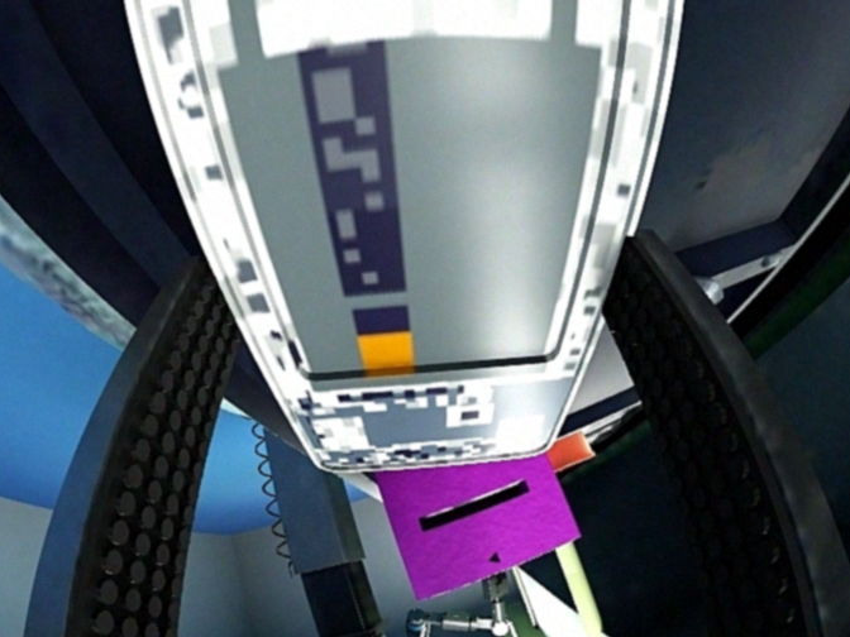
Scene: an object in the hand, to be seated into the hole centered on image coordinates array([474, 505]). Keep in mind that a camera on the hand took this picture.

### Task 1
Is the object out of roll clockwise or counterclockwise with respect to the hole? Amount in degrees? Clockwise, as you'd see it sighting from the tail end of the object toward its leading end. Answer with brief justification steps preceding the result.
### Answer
Across its leading end, its midline runs from [330, 464] to [536, 447]
Matched to the hole, that would run from [332, 488] to [528, 426]
So it's rolled about 14° clockwise
Final answer: Clockwise, 14°
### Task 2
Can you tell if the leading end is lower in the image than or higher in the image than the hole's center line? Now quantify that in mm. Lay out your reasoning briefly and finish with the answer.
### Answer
Leading end at [434, 458], hole at [474, 505]
Gap along the axis ≈ 157.6 mm
Pushed straight in, it lands at [439, 502]
Its miss has a component of 3.7 px up in the image
Scale that way ≈ 1.35 px/mm
Offset = 3.7 / 1.35 = 2.7 mm
Final answer: Higher, 2.7 mm
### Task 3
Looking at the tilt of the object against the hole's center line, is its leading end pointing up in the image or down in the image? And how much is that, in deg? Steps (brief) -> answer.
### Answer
Leading end at [434, 458]
50 mm back along its center line: [430, 363]
If it were straight, that would be at [428, 411]
The difference has a component of 50.7 px up in the image
At about 4.03 px/mm, that's 50.7 / 4.03 = 12.6 mm
Its tail end leans asin(12.6 / 50) = 15° that way, so its leading end points down in the image
Final answer: Down, 15°
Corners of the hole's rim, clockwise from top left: [417, 518], [524, 478], [530, 491], [422, 532]
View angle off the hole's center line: 7°
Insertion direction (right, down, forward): [0.05, 0.43, 0.90]
